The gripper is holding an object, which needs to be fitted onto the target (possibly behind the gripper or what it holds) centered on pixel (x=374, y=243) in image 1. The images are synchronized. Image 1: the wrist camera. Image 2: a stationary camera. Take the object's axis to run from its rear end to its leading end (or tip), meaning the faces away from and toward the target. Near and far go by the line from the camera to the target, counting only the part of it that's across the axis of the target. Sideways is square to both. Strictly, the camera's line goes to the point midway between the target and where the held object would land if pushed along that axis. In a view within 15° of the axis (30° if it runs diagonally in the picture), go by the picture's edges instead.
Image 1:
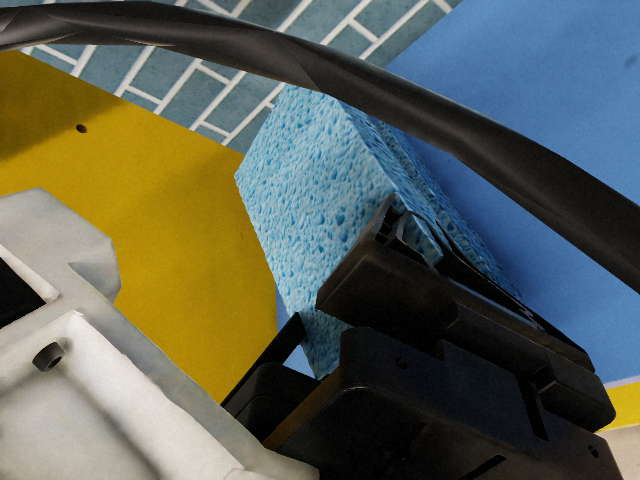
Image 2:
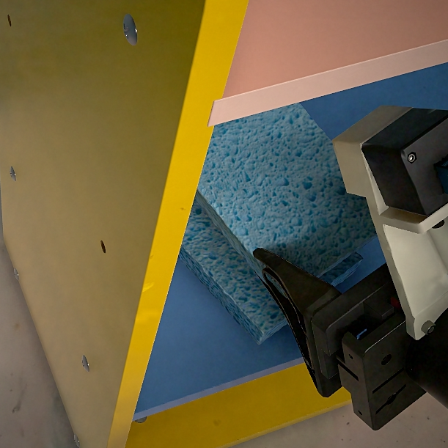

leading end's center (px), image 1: [335, 209]
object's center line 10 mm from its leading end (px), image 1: [316, 206]
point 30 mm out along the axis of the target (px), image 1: [328, 225]
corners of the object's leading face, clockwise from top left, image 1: [328, 59], [469, 259], [342, 381], [255, 180]
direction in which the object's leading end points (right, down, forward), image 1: [0.78, 0.09, 0.62]
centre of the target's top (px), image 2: [240, 219]
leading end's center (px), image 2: [264, 180]
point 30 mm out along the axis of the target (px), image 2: [251, 190]
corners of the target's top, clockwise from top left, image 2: [121, 180], [220, 117], [364, 259], [263, 335]
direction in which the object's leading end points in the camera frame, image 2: [0.00, 0.33, 0.94]
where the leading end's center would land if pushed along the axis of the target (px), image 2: [251, 211]
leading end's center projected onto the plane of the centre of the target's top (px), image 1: [386, 231]
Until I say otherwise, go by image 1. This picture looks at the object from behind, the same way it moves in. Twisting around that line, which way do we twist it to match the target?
Counterclockwise.
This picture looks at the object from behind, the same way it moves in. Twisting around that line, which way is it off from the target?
Clockwise.
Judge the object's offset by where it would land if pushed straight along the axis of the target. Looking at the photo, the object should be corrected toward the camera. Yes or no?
No
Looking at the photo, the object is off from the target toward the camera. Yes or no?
Yes
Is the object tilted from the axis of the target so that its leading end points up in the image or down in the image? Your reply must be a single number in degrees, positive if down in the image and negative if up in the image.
-10
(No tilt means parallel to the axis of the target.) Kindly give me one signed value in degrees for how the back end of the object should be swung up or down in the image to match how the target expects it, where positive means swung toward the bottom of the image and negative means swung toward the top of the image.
-10°
